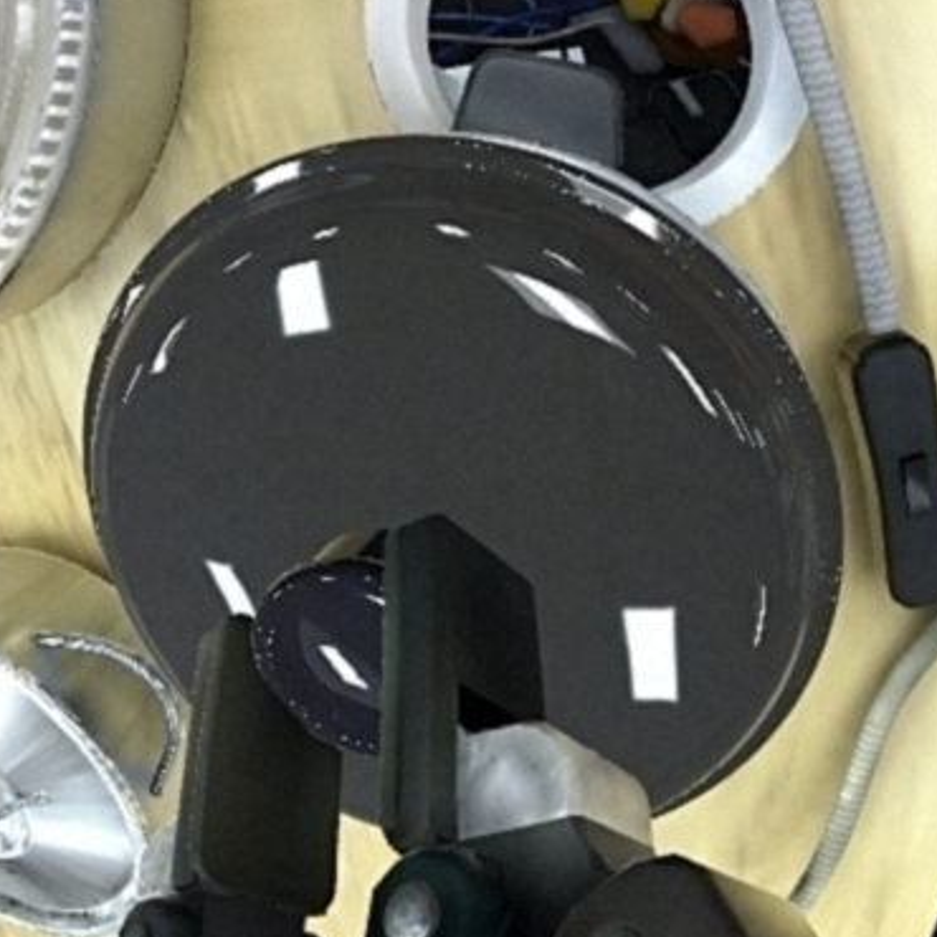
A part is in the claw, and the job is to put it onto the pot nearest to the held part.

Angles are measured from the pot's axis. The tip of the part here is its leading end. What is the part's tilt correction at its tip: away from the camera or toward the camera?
The tip needs 6.4° away from the camera.
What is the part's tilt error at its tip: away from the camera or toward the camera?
The tip is off by 6.4° toward the camera.
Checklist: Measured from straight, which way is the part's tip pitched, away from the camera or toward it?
The tip is pitched 6.4° toward the camera.
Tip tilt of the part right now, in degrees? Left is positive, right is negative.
-4.2°
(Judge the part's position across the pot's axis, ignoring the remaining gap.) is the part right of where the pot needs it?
no
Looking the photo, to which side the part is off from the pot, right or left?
Left
